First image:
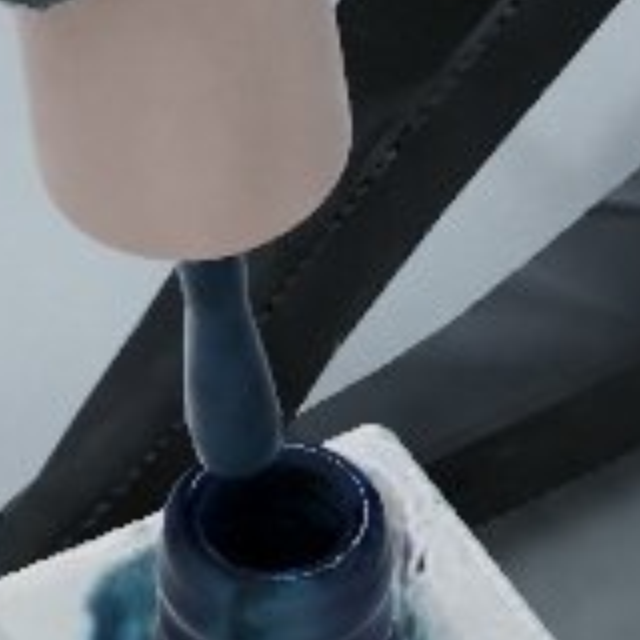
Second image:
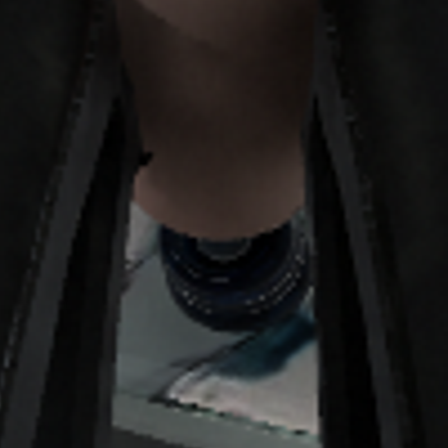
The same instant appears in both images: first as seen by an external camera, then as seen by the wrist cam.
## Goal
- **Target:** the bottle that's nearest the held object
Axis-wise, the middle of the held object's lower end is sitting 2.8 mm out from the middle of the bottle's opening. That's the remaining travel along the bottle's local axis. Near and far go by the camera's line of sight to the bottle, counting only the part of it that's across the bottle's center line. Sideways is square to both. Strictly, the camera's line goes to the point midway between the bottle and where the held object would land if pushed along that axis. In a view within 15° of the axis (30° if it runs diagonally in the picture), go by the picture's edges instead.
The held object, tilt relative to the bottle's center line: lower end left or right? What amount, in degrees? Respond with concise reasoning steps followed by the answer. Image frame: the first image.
Lower end at (240, 456)
30 mm back along its center line: (183, 74)
If it were straight, that would be at (228, 35)
The difference has a component of 46.3 px left
At about 20.73 px/mm, that's 46.3 / 20.73 = 2.2 mm
Its back end leans asin(2.2 / 30) = 4° that way, so its lower end points right
=> right, 4 deg

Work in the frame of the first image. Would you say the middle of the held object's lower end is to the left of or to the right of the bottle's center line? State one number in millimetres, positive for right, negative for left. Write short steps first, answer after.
Lower end at (240, 456), bottle at (273, 509)
Gap along the axis ≈ 2.8 mm
Pushed straight in, it lands at (241, 493)
Its miss has a component of 32.4 px left
Scale that way ≈ 19.46 px/mm
Offset = 32.4 / 19.46 = 1.7 mm
=> -1.7

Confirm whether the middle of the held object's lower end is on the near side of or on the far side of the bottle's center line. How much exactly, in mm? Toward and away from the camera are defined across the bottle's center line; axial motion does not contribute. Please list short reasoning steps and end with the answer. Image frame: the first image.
The first image: lower end at (240, 456), bottle at (273, 509)
The second image: lower end at (223, 241), bottle at (223, 228)
Let g be the gap along the axis, d the offset away from the first image's camera, and s the offset to the right in the first image
s ≈ -1.7 mm
In the first image it looks 2.7 mm out along the axis: 0.67 g + 0.74 d = 2.7
In the second image it looks -0.4 mm across the axis (right is positive): -0.91 d - 0.41 s = -0.4
Solving: g = 2.7 mm, d = 1.2 mm
=> far side, 1.2 mm

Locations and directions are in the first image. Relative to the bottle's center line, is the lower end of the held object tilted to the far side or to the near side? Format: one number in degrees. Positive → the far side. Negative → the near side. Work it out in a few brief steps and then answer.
If it were straight, the held object would be seen about 43° from end-on
It's seen about 38° from end-on
Its back end leans 43 - 38 = 5° to the near side, so its lower end points to the far side
=> 5
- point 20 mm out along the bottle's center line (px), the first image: (267, 236)
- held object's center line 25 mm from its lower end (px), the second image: (222, 143)
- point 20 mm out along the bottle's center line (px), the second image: (192, 155)
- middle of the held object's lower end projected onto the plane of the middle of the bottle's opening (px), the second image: (227, 250)
